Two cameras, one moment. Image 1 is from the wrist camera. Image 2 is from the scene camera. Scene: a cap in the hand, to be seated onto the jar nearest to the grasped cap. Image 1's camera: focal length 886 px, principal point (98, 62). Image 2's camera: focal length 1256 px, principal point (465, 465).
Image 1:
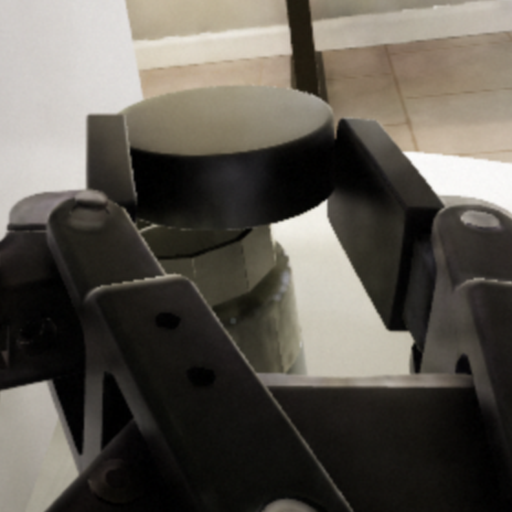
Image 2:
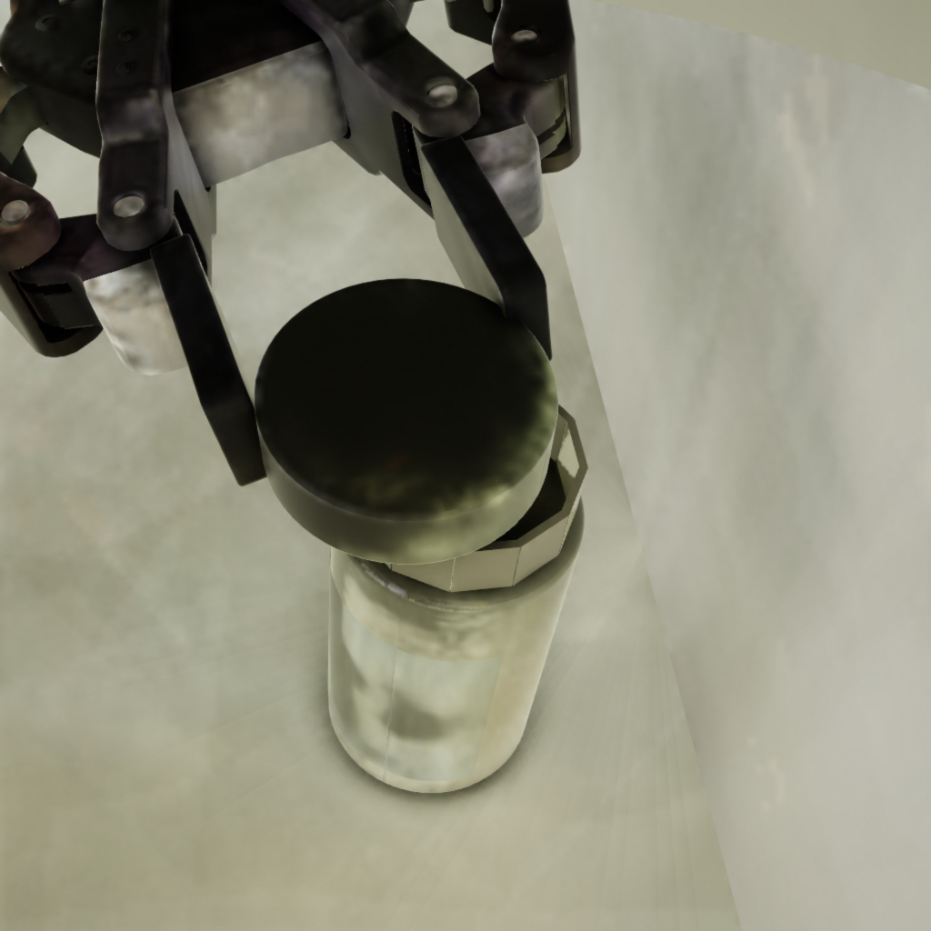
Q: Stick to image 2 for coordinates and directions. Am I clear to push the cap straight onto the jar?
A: Not yet. Tilt the cap's rear end 5 deg to the far side, pivoting on its leading end. Shift the cap 10 mm right and 3 mm to the far side. Then slide it straight on.
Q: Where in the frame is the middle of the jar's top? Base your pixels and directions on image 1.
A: (174, 210)
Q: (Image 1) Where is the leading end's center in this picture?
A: (222, 184)
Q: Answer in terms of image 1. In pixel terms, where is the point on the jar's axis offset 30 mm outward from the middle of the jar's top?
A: (150, 72)
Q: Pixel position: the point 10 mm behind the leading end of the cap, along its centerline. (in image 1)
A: (218, 137)
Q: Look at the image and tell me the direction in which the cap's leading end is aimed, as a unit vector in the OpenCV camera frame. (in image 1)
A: [0.12, 0.96, 0.24]
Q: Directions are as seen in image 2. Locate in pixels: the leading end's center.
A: (406, 443)
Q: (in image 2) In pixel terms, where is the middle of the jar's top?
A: (468, 451)
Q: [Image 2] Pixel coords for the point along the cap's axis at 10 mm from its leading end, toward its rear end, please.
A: (407, 405)
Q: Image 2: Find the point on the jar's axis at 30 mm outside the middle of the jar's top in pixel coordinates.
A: (487, 322)
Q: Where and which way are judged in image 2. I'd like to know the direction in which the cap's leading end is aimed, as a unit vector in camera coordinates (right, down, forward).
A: [-0.05, 0.54, 0.84]
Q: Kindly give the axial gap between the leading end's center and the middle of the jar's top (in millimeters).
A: 5 mm
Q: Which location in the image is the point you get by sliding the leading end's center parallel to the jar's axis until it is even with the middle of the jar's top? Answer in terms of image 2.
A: (405, 460)
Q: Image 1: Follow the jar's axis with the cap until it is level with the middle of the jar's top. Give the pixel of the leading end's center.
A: (225, 204)
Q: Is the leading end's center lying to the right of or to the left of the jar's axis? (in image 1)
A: right
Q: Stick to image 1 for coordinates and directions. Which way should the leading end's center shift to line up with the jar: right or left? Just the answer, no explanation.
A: left
